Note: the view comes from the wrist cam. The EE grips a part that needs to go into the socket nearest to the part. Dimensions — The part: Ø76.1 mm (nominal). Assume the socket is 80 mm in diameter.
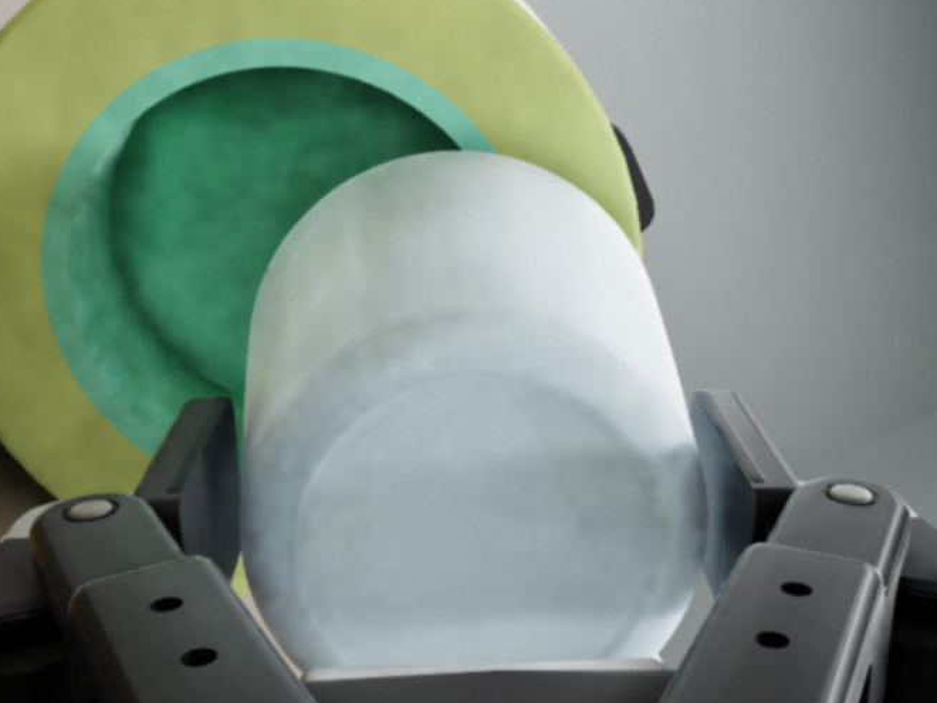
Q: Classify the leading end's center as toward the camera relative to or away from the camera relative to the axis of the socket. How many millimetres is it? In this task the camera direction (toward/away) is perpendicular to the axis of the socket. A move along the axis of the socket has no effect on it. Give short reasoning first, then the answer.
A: Leading end at (457, 358), socket at (294, 290)
Gap along the axis ≈ 4.7 mm
Pushed straight in, it lands at (456, 348)
Its miss has a component of 49.1 px away from the camera
Scale that way ≈ 5.03 px/mm
Offset = 49.1 / 5.03 = 9.8 mm
=> away, 9.8 mm
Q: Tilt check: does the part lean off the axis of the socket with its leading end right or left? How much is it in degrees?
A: right, 1°
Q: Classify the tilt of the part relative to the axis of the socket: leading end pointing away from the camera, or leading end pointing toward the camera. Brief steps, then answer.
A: Leading end at (457, 358)
50 mm back along its center line: (467, 454)
If it were straight, that would be at (472, 491)
The difference has a component of 35.8 px toward the camera
At about 6.04 px/mm, that's 35.8 / 6.04 = 5.9 mm
Its tail end leans asin(5.9 / 50) = 7° that way, so its leading end points away from the camera
=> away
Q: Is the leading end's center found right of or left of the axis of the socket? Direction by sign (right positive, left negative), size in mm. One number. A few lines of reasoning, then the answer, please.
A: Leading end at (457, 358), socket at (294, 290)
Gap along the axis ≈ 4.7 mm
Pushed straight in, it lands at (456, 348)
Its miss has a component of 164.9 px right
Scale that way ≈ 5.42 px/mm
Offset = 164.9 / 5.42 = 30.4 mm
=> 30.4
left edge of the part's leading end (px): (249, 346)
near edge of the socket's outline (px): (298, 67)
